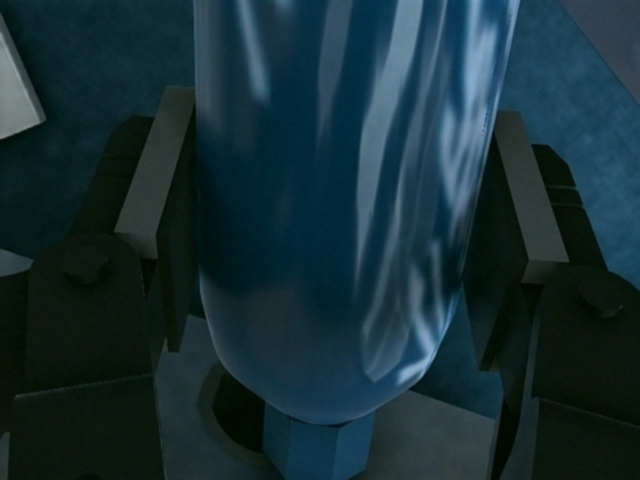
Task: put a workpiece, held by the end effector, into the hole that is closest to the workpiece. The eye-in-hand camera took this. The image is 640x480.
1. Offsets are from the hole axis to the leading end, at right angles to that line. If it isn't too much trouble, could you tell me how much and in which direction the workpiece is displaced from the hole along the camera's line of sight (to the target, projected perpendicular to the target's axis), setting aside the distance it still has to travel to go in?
5.6 mm toward the camera
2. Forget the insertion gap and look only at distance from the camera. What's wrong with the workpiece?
Too close to the camera.
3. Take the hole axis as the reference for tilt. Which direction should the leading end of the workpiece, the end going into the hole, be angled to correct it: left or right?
left
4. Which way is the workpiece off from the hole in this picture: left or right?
right
